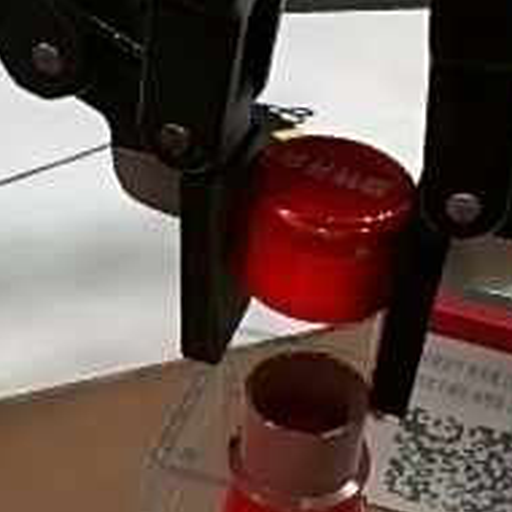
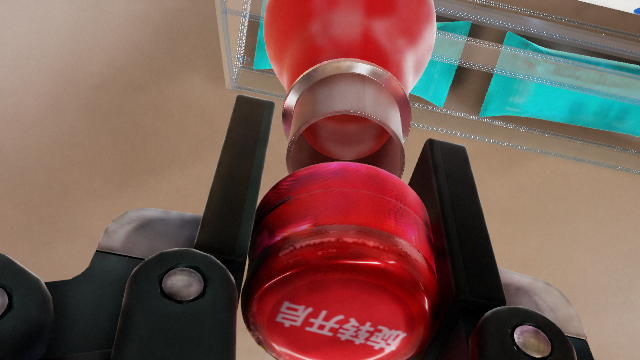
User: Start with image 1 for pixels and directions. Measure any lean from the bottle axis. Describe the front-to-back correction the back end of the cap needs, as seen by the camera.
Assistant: Leaning away from the camera
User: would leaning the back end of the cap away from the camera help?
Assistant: yes
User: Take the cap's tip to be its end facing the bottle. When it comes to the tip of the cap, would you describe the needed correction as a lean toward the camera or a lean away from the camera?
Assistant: Toward
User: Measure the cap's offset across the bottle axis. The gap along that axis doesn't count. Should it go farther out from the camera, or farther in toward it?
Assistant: Farther in toward the camera, 3.1 mm.
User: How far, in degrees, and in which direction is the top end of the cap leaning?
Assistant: 1.7° to the right
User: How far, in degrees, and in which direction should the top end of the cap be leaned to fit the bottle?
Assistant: 1.7° to the left
